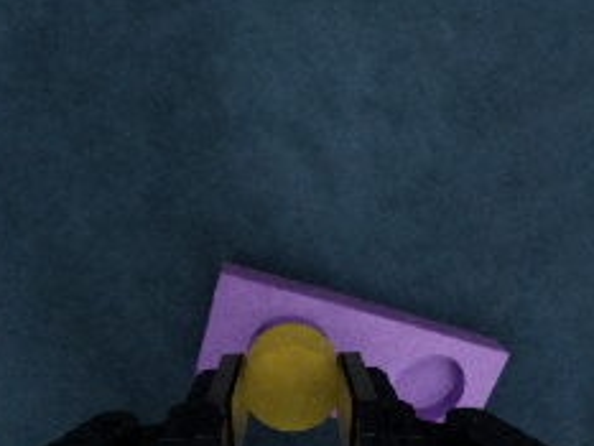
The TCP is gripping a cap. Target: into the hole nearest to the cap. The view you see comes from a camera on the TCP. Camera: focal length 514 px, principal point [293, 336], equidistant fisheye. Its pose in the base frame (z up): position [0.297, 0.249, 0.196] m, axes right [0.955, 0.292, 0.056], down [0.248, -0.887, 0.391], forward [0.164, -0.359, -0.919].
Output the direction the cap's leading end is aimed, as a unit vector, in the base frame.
[0.07, 0.00, -1.00]

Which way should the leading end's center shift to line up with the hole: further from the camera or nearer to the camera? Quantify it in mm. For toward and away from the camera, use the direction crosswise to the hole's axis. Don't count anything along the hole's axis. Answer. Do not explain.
Further, 9.7 mm

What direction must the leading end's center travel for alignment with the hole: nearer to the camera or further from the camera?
Further

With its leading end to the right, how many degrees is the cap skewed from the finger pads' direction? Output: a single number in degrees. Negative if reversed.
1.0

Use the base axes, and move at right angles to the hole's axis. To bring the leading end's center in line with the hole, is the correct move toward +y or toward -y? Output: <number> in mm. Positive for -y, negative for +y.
9.3
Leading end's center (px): [292, 365]
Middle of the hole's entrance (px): [288, 353]
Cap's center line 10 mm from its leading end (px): [291, 378]
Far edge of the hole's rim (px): [293, 390]
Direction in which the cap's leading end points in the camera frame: [0.01, -0.37, 0.93]
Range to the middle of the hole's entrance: 19.9 cm
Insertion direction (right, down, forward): [-0.06, -0.39, 0.92]
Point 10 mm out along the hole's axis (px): [290, 365]
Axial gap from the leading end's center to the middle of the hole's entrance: 29.7 mm
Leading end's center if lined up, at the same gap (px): [293, 391]
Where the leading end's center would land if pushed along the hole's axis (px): [288, 330]
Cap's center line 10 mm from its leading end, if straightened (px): [294, 379]
